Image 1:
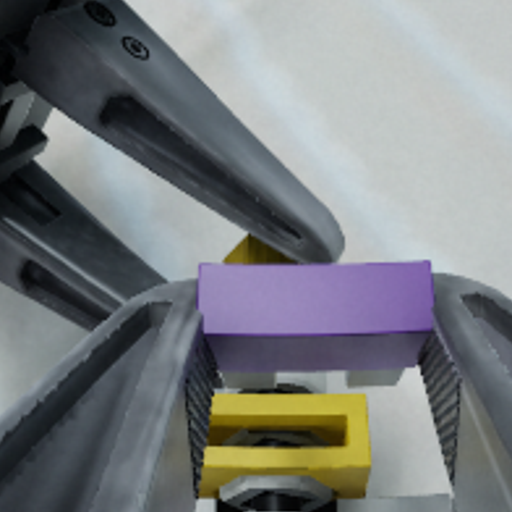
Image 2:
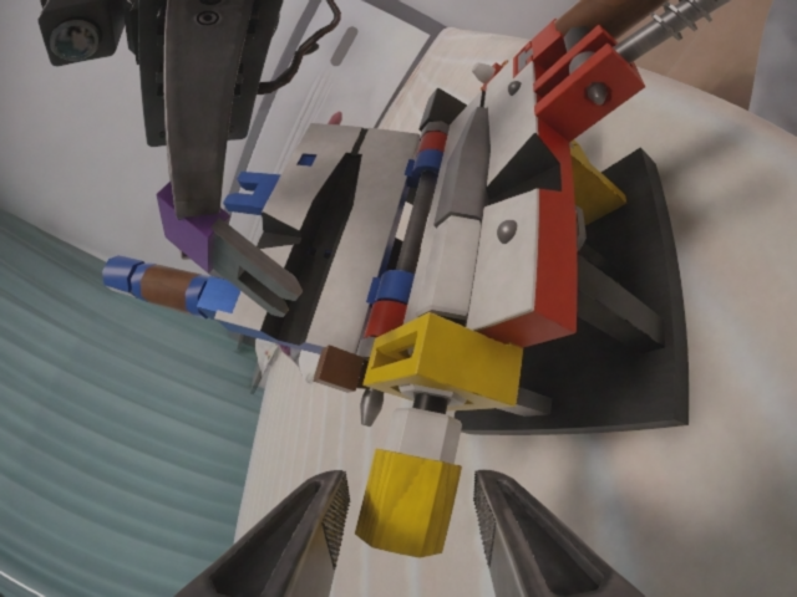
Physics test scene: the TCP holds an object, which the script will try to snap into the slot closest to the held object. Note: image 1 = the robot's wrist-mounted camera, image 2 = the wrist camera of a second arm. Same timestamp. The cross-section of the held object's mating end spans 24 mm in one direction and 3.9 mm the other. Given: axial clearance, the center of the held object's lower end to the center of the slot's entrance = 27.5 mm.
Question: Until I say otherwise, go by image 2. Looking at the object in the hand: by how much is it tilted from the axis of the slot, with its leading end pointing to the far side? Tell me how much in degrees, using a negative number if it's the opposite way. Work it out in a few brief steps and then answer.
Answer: If it were straight, the object would be seen about 86° from end-on
It's seen about 90° from end-on
Its tail end leans 90 - 86 = 4° to the far side, so its leading end points to the near side
=> -4
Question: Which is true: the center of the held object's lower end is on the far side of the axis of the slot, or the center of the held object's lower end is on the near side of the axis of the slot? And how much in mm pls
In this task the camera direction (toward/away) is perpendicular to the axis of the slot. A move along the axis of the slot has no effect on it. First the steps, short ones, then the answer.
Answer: Image 2: leading end at (292, 305), slot at (392, 351)
Image 1: leading end at (310, 380), slot at (275, 431)
Let g be the gap along the axis, d the offset away from image 2's camera, and s the offset downward in image 2
s ≈ -1.9 mm
In image 2 it looks 27.9 mm out along the axis: 0.93 g + 0.36 d = 27.9
In image 1 it looks 5.3 mm across the axis (right is positive): 0.94 d + 0.33 s = 5.3
Solving: g = 27.6 mm, d = 6.3 mm
=> 6.3 mm to the far side
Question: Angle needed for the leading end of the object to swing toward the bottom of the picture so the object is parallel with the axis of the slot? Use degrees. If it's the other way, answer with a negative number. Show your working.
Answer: Leading end at (292, 305)
30 mm back along its center line: (203, 235)
If it were straight, that would be at (185, 261)
The difference has a component of 31.5 px toward the top of the picture
At about 3.94 px/mm, that's 31.5 / 3.94 = 8.0 mm
Its tail end leans asin(8.0 / 30) = 15° that way, so its leading end points toward the bottom of the picture
=> -15
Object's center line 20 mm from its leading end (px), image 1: (312, 349)
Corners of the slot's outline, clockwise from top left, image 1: (203, 414), (347, 415), (349, 446), (201, 445)
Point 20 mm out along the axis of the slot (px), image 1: (273, 381)
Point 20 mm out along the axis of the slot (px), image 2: (319, 324)
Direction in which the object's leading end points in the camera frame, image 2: [0.77, 0.60, 0.21]
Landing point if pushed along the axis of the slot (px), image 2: (386, 342)
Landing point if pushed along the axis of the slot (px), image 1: (307, 450)
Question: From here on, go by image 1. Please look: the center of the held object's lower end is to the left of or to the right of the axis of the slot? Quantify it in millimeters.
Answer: 5.5 mm right
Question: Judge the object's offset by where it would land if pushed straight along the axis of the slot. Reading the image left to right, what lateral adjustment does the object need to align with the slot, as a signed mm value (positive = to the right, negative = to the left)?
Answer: -5.5 mm
